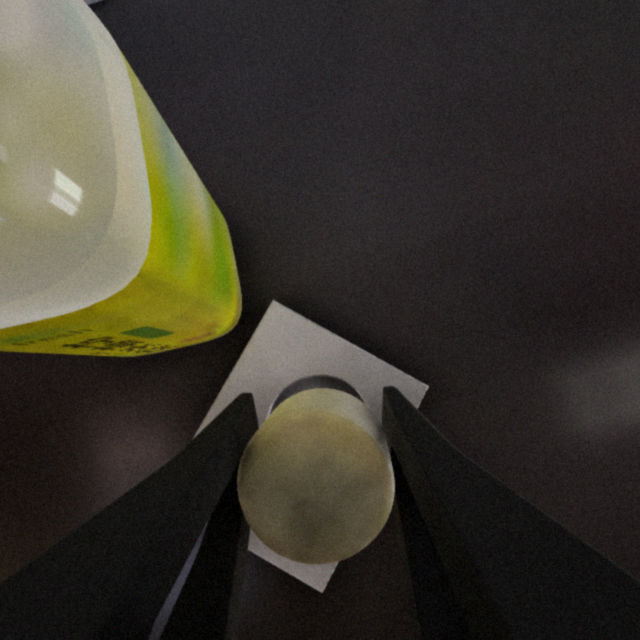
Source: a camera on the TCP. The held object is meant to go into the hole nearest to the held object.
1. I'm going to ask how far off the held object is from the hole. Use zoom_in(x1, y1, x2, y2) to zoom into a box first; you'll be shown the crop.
zoom_in(150, 310, 430, 590)
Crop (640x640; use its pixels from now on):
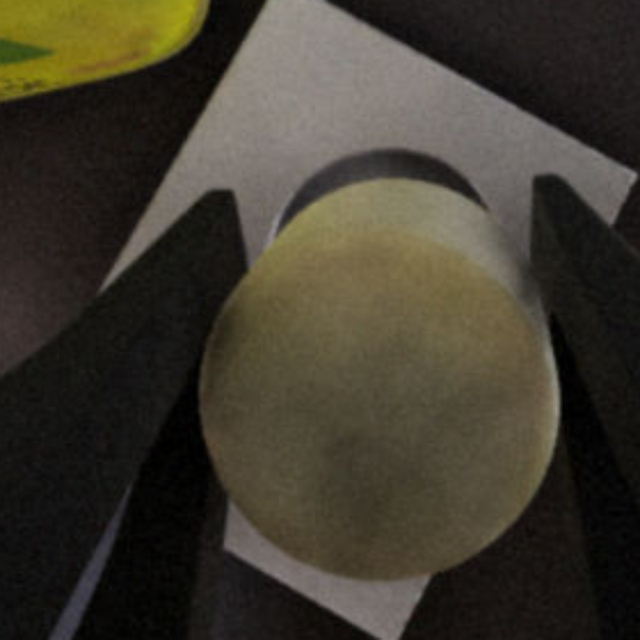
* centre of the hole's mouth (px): (387, 274)
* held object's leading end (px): (394, 327)
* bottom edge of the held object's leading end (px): (395, 475)
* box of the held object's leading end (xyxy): [248, 178, 543, 474]
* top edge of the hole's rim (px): (387, 147)
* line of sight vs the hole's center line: 9°
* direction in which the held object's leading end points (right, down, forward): [0.09, -0.03, 1.00]
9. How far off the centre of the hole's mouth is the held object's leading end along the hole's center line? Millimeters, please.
Can't tell exactly when looking along the axis: probably 27 to 43 mm. A look from the side would help.
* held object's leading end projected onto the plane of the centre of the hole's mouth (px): (388, 276)
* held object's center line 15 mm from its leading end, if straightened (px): (397, 360)
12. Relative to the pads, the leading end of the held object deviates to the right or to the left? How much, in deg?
right, 3°
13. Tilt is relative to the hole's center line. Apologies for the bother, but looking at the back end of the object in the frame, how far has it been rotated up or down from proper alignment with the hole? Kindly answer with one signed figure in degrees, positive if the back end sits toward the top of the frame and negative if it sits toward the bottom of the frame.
-8°
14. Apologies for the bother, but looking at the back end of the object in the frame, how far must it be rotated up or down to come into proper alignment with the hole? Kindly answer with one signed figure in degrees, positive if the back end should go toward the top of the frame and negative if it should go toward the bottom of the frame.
+8°
